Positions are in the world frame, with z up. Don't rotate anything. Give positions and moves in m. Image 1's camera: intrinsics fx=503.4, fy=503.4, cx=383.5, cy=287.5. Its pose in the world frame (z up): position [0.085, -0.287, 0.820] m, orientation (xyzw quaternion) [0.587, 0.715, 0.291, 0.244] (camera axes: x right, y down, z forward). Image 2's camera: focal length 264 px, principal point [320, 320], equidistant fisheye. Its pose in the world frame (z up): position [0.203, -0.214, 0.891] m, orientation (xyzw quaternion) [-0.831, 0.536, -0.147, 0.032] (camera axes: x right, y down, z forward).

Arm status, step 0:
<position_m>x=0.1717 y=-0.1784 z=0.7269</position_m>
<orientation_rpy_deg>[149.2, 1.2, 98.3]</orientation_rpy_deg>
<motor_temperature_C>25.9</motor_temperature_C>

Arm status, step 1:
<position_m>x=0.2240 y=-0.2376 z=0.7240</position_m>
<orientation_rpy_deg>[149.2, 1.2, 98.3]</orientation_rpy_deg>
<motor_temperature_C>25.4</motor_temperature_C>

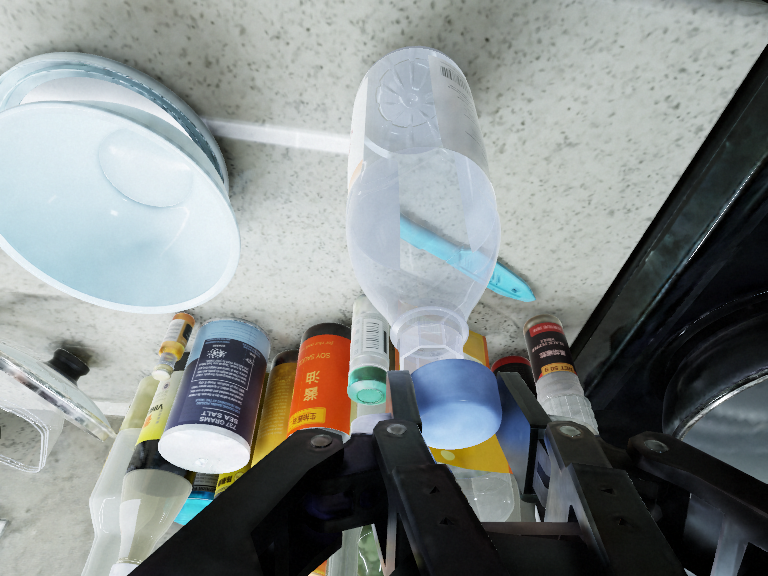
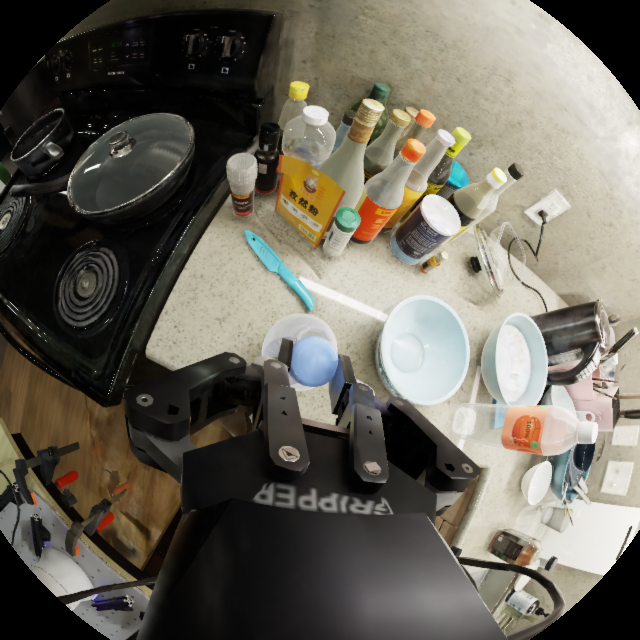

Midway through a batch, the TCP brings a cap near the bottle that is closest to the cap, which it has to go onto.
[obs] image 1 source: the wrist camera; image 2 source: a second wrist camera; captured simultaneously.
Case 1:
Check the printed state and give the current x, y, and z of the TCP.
x=0.2240 y=-0.2376 z=0.7240

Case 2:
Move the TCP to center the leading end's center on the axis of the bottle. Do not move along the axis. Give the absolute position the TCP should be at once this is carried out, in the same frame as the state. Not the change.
x=0.2414 y=-0.2382 z=0.7240

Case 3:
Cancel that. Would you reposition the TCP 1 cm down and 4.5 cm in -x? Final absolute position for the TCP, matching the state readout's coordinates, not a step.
x=0.1790 y=-0.2376 z=0.7140

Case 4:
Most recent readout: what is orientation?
[149.2, 1.2, 98.3]
